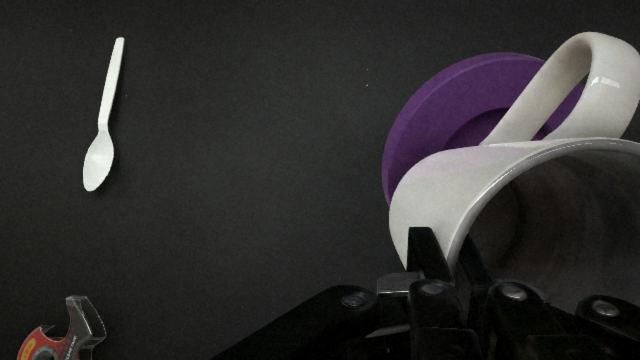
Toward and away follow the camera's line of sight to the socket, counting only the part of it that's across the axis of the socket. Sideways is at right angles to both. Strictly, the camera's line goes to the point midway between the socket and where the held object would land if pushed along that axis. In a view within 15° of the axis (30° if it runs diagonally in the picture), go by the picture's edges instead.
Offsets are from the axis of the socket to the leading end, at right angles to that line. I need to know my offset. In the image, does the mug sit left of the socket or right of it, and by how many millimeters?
Left of it, 32.1 mm
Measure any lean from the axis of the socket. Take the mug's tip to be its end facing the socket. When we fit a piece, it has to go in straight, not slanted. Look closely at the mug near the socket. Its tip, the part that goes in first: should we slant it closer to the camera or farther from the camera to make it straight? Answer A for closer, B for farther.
A
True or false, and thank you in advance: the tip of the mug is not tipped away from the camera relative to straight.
False
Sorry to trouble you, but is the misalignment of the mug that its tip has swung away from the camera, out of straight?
Yes
